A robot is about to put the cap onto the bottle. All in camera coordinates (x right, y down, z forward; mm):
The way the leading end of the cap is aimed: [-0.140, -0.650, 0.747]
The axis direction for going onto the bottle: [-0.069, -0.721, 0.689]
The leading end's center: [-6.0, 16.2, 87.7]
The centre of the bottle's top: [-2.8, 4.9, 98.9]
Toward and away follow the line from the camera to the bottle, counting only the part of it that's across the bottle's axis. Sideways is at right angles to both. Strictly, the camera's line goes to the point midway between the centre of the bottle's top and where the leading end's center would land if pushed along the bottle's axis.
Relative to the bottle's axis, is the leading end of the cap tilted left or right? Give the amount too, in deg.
4.1° left
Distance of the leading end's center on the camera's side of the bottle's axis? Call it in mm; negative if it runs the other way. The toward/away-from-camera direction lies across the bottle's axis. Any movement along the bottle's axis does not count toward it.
0
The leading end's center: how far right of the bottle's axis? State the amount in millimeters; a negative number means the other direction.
-4
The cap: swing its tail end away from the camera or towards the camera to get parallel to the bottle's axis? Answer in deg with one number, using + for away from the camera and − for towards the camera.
+5.3
